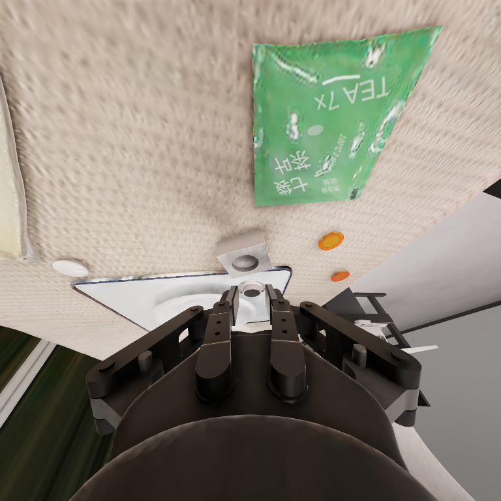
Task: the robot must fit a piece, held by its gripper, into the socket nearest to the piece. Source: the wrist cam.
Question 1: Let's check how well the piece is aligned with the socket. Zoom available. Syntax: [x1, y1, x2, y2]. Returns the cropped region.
[210, 220, 310, 320]
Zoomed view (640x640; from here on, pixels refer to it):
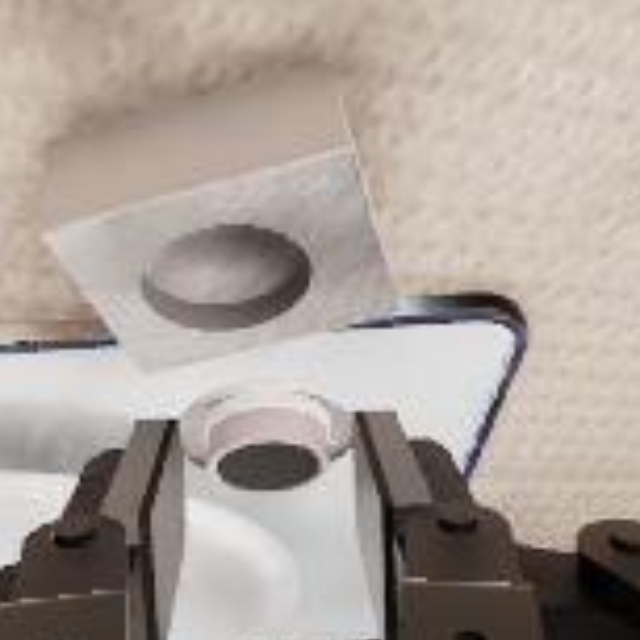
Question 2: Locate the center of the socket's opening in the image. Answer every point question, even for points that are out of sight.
[226, 281]
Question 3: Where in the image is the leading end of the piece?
[265, 407]
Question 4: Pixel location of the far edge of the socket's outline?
[232, 330]
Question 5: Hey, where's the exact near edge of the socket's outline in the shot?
[219, 225]
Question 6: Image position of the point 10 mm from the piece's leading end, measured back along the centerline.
[268, 463]
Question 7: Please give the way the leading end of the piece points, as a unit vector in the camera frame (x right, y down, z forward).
[-0.04, -0.73, 0.68]
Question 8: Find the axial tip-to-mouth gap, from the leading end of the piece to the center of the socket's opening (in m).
0.0226 m
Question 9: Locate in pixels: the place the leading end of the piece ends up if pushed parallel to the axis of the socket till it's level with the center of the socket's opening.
[252, 298]
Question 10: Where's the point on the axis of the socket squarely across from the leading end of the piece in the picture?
[237, 392]
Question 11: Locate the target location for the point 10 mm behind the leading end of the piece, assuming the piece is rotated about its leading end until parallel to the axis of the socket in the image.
[272, 463]
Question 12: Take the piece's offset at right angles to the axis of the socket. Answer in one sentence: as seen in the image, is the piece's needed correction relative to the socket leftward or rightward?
Its needed correction is leftward.
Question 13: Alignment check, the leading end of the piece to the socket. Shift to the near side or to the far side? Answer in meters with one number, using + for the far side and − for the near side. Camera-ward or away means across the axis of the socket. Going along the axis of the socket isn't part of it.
-0.0057
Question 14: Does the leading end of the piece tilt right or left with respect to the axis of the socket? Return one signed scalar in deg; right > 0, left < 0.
4
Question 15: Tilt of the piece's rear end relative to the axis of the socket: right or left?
left
